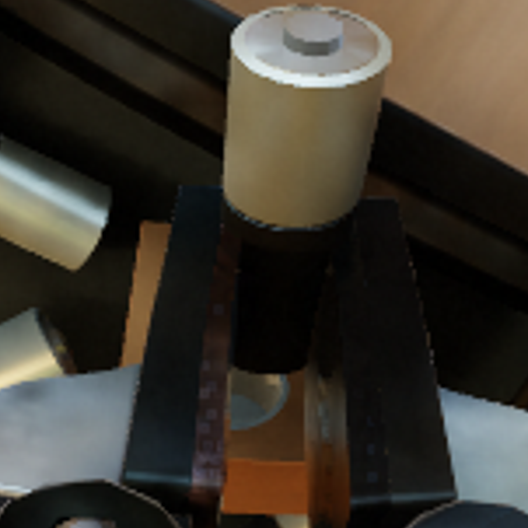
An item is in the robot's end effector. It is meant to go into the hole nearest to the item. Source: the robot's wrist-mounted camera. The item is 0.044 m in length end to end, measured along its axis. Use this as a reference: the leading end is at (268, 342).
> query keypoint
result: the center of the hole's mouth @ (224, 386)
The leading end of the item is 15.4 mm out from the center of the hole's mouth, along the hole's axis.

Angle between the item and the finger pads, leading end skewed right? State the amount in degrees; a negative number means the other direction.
0.5
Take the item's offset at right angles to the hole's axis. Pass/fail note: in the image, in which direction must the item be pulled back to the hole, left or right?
Left
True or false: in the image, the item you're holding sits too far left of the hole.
False
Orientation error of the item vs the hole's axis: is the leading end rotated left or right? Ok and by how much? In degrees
0.7° right
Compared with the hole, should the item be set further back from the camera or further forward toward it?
Further back
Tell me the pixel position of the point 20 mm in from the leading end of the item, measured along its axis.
(285, 231)
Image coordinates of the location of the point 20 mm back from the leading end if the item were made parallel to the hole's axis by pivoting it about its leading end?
(288, 230)
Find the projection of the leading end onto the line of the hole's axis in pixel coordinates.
(231, 322)
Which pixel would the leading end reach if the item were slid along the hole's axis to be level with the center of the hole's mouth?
(257, 404)
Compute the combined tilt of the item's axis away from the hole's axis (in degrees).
0.9
